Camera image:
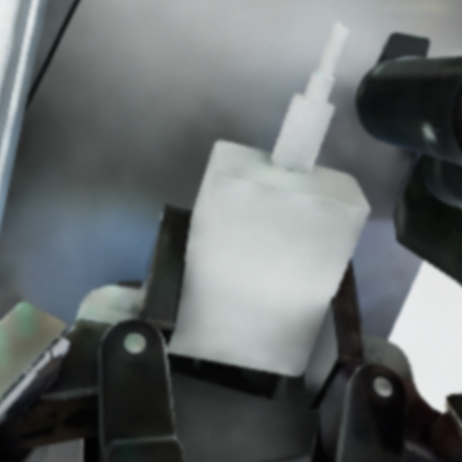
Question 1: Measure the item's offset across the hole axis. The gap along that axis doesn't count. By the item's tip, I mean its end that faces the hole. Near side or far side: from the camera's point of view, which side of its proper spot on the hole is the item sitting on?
Near side

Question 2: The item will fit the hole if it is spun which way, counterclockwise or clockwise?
clockwise

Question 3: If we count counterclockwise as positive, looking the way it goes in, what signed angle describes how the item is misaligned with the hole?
9.0°

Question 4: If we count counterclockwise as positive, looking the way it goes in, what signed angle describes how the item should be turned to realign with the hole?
-9.0°

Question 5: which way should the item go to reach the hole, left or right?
left

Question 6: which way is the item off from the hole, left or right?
right
